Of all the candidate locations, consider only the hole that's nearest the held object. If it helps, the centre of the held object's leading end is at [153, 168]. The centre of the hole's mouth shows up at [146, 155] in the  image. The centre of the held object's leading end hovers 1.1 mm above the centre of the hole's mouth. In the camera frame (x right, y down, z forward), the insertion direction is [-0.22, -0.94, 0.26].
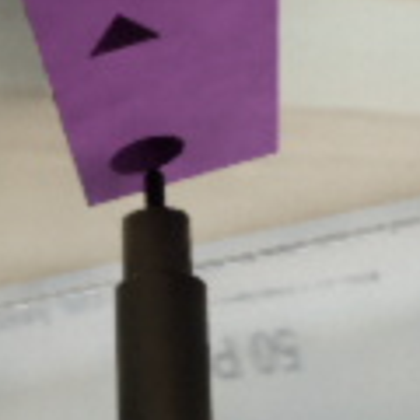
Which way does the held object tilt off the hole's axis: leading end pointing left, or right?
Right

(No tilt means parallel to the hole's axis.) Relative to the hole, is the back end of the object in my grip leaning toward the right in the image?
No

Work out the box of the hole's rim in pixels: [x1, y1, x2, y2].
[109, 135, 184, 174]

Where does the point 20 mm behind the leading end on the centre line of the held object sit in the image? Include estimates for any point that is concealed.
[159, 321]

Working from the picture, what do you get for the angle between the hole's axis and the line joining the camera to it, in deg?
65

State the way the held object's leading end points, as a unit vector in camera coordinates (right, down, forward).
[0.00, -0.97, 0.25]

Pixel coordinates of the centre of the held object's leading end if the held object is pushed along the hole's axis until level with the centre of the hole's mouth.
[151, 160]

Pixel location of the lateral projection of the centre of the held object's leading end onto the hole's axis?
[148, 163]
